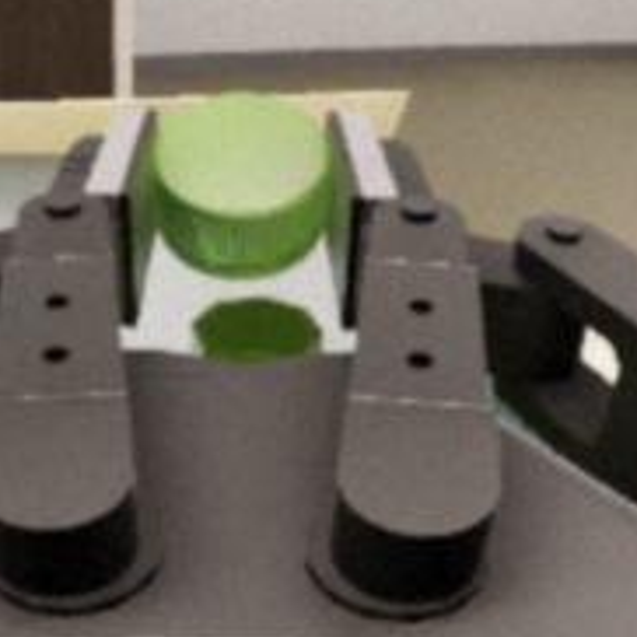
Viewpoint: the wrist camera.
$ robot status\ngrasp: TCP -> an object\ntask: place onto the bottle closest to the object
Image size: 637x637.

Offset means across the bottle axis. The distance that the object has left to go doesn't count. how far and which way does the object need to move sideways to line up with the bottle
4 mm right
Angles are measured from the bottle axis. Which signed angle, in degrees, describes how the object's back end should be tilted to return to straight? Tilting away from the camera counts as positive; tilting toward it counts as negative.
+25°
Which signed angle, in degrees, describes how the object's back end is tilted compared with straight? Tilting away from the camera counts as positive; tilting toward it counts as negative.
-25°
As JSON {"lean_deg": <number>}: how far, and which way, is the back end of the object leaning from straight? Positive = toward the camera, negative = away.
{"lean_deg": 25}
